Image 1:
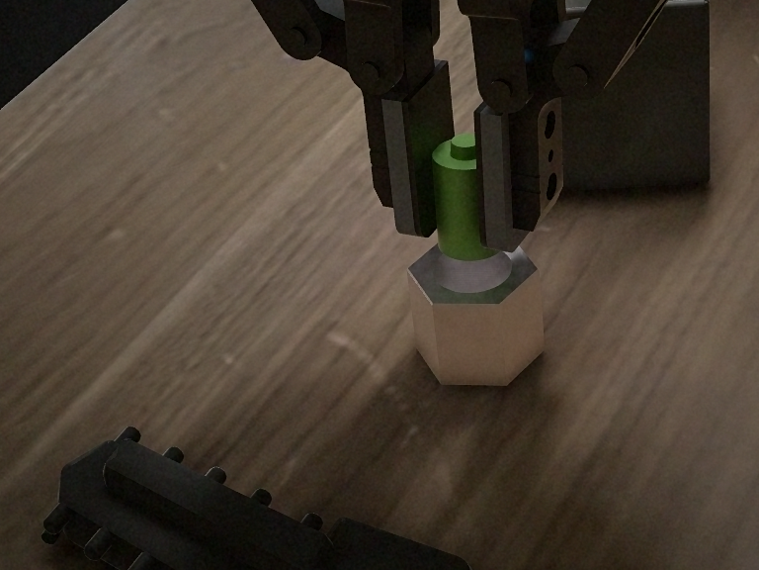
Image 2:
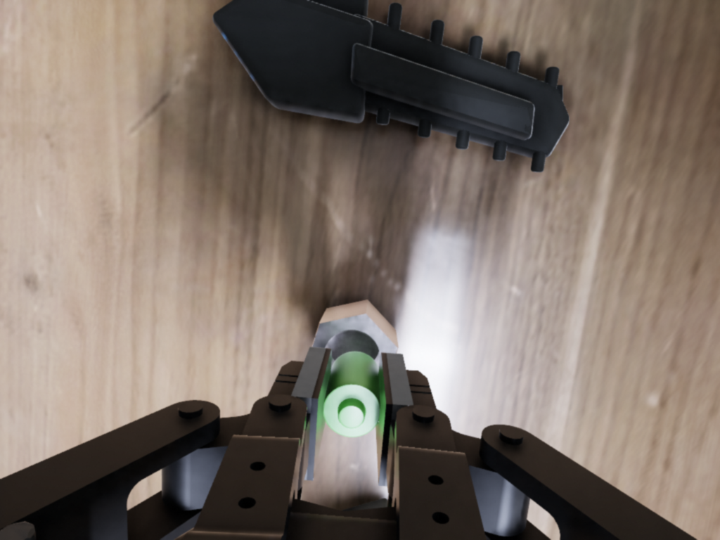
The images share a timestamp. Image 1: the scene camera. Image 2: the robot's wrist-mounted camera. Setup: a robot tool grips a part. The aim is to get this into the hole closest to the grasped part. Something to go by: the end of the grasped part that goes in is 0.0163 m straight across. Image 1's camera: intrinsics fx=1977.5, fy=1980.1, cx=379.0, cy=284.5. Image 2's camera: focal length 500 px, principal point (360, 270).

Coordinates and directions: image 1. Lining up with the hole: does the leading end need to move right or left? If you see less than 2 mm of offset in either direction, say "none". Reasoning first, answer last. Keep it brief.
Leading end at (471, 244), hole at (472, 268)
Gap along the axis ≈ 3.9 mm
Pushed straight in, it lands at (473, 257)
Its miss has a component of 1.9 px right
Scale that way ≈ 4.18 px/mm
Offset = 1.9 / 4.18 = 0.5 mm
Answer: none

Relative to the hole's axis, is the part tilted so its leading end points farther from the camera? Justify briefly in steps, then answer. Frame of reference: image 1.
If it were straight, the part would be seen about 54° from end-on
It's seen about 59° from end-on
Its rear end leans 59 - 54 = 5° farther from the camera, so its leading end points closer to the camera
Answer: No

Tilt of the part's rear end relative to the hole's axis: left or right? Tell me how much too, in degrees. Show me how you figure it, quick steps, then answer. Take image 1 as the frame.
Leading end at (471, 244)
20 mm back along its center line: (467, 170)
If it were straight, that would be at (465, 174)
The difference has a component of 2.9 px right
At about 4.29 px/mm, that's 2.9 / 4.29 = 0.7 mm
Its rear end leans asin(0.7 / 20) = 2° that way, so its leading end points left
Answer: 2 degrees right

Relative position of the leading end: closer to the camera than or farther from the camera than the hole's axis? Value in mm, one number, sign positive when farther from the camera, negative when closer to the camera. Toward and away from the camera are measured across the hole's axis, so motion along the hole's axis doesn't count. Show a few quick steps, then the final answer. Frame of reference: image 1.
Image 1: leading end at (471, 244), hole at (472, 268)
Image 2: leading end at (355, 374), hole at (351, 357)
Let g be the gap along the axis, d the offset away from image 1's camera, and s the offset to the right in image 1
s ≈ 0.4 mm
In image 1 it looks 5.8 mm out along the axis: 0.8 g + 0.6 d = 5.8
In image 2 it looks 5.1 mm out along the axis: 0.29 g + 0.81 d + 0.51 s = 5.1
Solving: g = 3.7 mm, d = 4.7 mm
Answer: 4.7
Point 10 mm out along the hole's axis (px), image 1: (469, 234)
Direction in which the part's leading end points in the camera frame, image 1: [0.07, 0.85, 0.52]
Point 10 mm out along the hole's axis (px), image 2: (350, 366)
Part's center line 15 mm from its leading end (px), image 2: (353, 395)
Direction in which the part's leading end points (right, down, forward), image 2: [0.03, -0.22, 0.98]
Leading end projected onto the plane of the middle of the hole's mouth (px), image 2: (355, 370)
